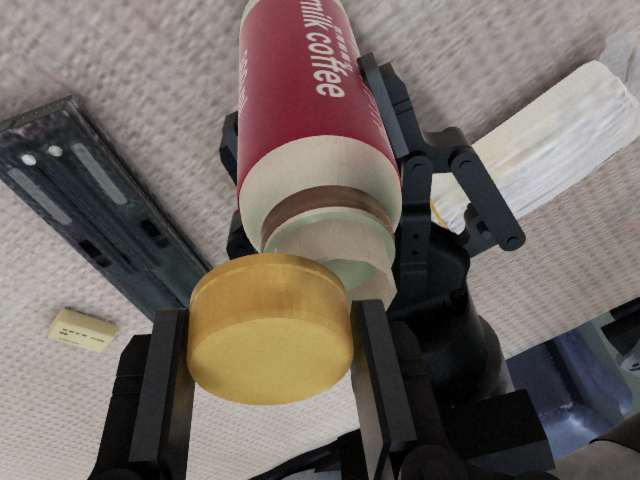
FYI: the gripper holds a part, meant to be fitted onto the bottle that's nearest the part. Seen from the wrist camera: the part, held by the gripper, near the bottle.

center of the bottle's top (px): [335, 297]
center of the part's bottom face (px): [269, 305]
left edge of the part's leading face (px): [192, 313]
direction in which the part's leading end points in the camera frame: [-0.09, -0.71, 0.70]
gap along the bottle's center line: 4.4 mm
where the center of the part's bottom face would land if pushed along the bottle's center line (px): [269, 292]
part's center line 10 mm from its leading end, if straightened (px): [271, 338]
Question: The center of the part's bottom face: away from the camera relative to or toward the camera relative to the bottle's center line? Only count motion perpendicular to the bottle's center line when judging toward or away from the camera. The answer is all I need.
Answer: toward
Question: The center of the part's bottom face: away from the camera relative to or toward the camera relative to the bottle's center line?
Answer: toward
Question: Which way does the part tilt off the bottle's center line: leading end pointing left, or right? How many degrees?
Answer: right, 0.4 deg
